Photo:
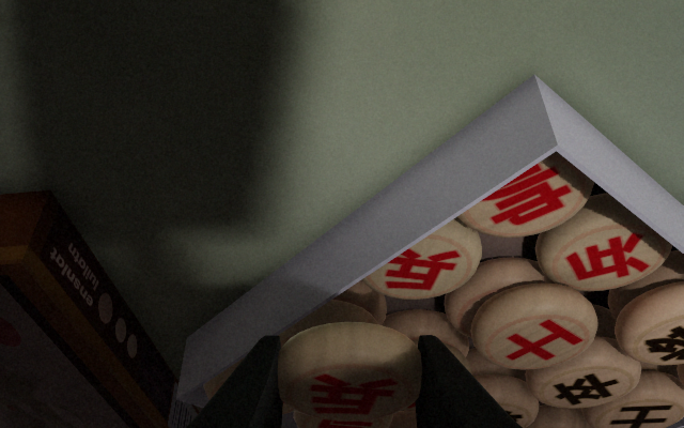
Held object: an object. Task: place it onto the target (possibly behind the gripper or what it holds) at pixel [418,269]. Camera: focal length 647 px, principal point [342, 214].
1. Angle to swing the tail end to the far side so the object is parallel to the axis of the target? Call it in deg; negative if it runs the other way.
0
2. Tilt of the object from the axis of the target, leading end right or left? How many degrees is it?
0°
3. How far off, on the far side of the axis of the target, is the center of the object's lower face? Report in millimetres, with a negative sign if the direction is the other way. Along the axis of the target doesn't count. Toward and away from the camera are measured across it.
-4.4
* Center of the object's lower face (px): [349, 353]
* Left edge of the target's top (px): [356, 272]
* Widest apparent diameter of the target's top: 122 px
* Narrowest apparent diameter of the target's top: 72 px
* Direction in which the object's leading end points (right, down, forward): [-0.01, -0.75, 0.66]
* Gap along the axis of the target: 21.0 mm
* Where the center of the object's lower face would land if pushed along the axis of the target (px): [347, 260]
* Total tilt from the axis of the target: 0°
